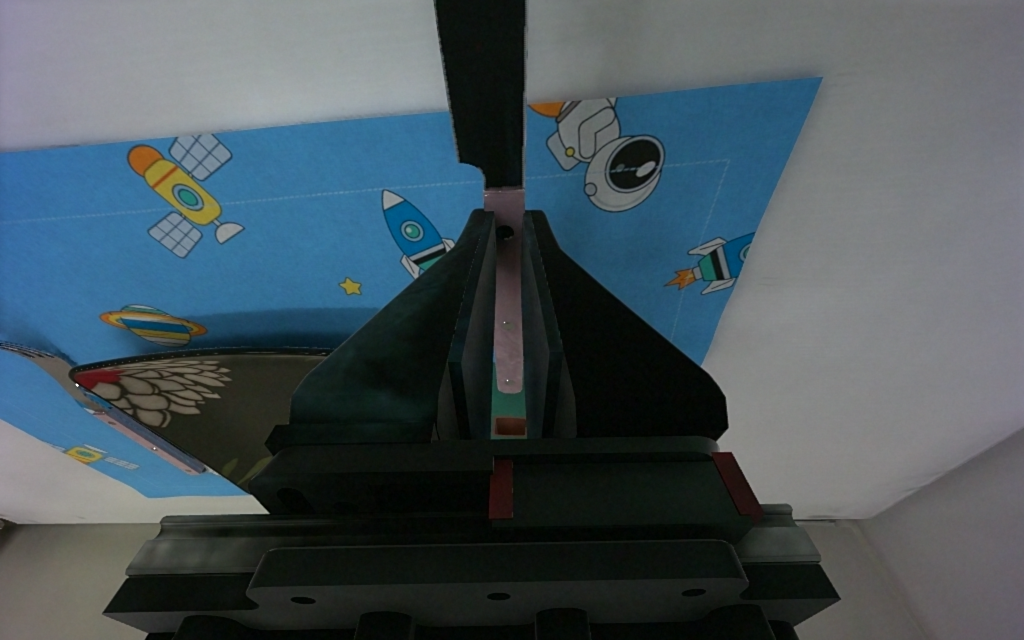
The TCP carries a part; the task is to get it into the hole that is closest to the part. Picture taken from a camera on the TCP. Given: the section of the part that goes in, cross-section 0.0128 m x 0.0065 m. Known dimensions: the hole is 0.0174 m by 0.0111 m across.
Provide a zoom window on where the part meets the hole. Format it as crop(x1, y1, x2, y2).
crop(450, 320, 600, 470)
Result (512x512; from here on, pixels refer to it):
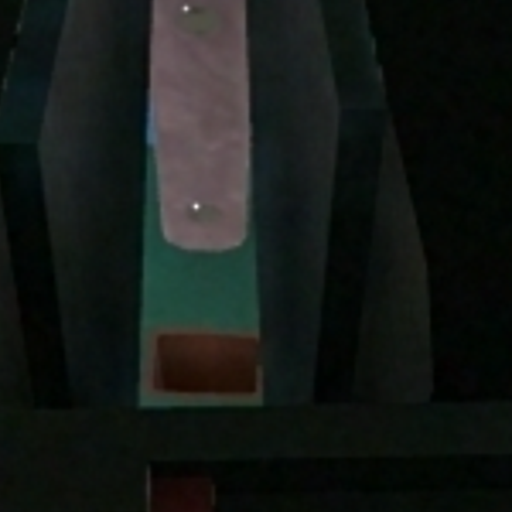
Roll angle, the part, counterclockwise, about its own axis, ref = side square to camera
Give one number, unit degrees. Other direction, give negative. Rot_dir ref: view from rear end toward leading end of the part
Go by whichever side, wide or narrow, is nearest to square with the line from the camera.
-4
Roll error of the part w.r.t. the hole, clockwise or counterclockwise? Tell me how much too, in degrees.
counterclockwise, 1 deg
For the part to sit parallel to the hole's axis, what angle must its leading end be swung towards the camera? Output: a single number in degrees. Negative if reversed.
+8
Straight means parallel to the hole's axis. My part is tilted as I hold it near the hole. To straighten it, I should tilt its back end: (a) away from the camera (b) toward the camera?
a
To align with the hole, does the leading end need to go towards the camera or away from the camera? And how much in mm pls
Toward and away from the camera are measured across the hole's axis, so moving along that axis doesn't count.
towards, 5.2 mm
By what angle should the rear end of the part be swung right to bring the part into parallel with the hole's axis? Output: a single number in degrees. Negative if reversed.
0
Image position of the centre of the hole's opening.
[206, 363]
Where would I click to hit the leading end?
[205, 233]
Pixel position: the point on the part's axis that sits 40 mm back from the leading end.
[200, 85]
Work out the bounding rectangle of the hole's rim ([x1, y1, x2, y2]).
[151, 332, 258, 395]
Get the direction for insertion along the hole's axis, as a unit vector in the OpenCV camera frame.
[0.02, 0.73, 0.68]
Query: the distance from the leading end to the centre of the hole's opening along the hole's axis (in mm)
29.1 mm
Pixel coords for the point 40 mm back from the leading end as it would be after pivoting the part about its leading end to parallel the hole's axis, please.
[198, 53]
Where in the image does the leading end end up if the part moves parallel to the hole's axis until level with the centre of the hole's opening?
[210, 335]
